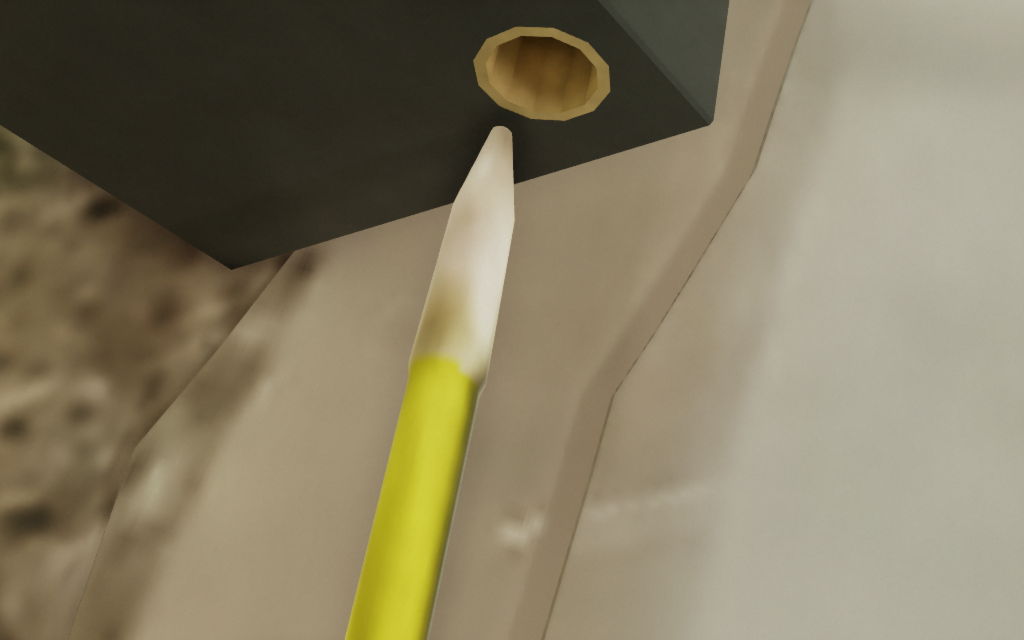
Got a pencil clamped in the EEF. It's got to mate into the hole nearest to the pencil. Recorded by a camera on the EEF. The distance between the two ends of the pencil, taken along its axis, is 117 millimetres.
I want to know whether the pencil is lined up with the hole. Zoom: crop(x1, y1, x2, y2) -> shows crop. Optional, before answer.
crop(230, 0, 790, 560)
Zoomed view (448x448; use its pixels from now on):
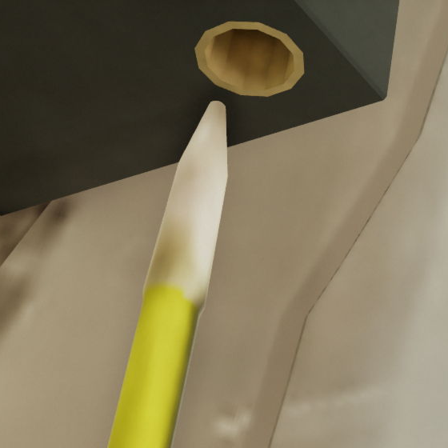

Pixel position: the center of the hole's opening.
(249, 60)

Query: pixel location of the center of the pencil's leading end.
(217, 105)

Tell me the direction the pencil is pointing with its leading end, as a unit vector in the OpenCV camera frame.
[0.18, -0.88, 0.44]

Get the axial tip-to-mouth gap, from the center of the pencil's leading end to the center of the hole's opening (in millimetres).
0.8

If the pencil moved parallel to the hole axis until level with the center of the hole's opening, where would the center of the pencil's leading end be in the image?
(218, 100)

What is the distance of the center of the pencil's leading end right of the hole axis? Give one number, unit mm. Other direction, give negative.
-2.2

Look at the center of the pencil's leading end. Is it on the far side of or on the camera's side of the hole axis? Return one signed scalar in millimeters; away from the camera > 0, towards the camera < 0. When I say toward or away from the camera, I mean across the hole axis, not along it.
7.8

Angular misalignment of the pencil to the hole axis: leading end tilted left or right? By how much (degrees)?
0°
